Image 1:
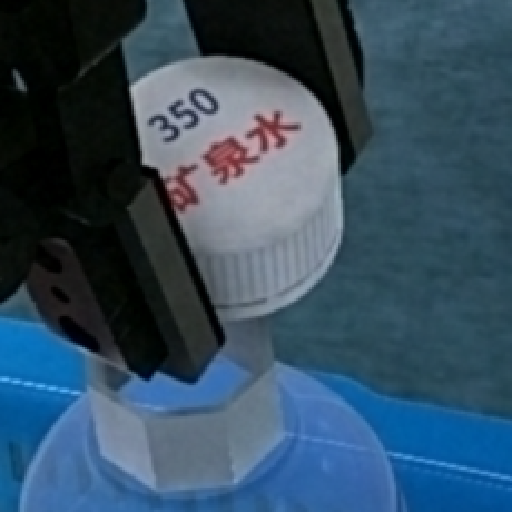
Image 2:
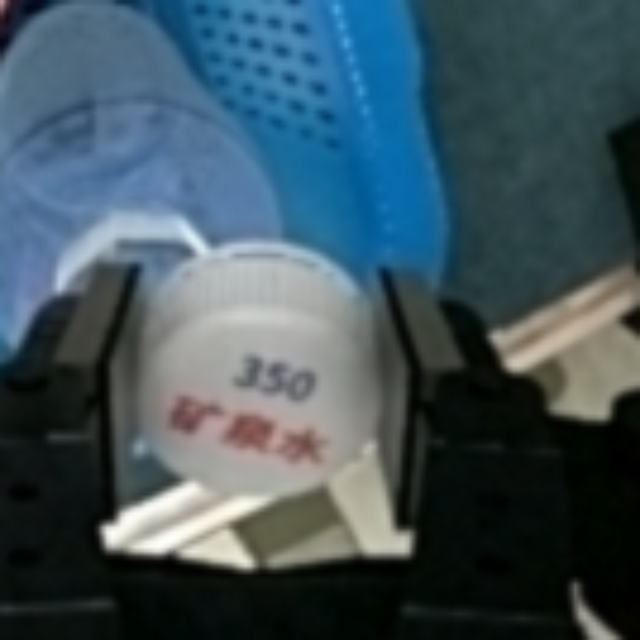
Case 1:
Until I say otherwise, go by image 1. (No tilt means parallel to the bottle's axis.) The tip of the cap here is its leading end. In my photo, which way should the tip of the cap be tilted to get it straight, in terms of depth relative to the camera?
Toward the camera
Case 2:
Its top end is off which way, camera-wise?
Toward the camera.
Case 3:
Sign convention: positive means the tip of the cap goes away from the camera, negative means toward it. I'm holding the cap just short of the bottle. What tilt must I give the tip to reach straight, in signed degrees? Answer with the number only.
-16.1
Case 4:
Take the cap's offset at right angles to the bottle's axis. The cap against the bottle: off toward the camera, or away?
away
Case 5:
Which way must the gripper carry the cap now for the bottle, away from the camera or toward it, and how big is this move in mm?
Toward the camera, 11.6 mm.
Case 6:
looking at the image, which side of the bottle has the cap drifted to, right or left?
right
